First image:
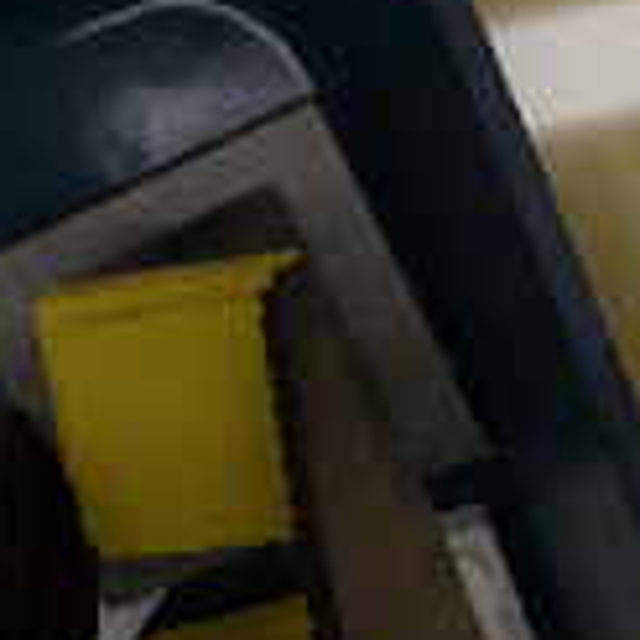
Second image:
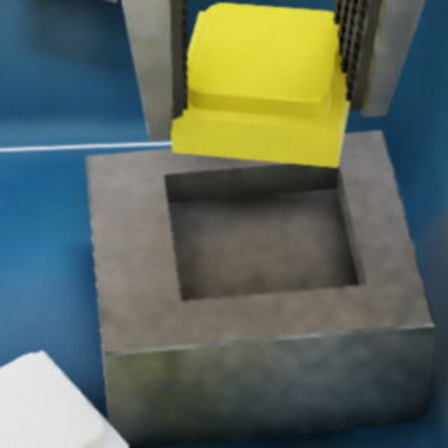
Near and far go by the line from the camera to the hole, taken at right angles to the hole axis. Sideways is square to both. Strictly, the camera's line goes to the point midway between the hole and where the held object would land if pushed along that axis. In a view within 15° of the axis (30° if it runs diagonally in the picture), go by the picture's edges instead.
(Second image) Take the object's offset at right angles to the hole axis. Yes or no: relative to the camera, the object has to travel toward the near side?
Yes
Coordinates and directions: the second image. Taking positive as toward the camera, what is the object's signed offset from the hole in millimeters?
-1.4 mm
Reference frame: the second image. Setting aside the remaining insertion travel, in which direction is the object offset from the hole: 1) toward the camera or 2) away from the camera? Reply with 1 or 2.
2
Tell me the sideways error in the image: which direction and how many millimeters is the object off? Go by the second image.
Right, 1.0 mm
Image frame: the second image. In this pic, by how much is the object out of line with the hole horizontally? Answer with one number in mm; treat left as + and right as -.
-1.0 mm
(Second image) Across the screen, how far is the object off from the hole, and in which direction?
1.0 mm to the right
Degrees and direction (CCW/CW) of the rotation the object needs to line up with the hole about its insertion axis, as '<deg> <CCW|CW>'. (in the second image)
16 CCW
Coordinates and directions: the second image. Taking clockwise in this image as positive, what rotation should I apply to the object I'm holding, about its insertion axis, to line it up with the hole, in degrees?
-16°
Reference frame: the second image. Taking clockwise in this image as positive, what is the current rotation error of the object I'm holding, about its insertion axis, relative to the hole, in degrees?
+16°
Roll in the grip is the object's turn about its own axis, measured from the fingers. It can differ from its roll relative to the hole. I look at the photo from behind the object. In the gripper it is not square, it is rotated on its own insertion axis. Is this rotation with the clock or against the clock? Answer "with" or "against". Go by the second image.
with
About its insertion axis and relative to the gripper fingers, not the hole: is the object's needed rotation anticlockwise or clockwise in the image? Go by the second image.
anticlockwise
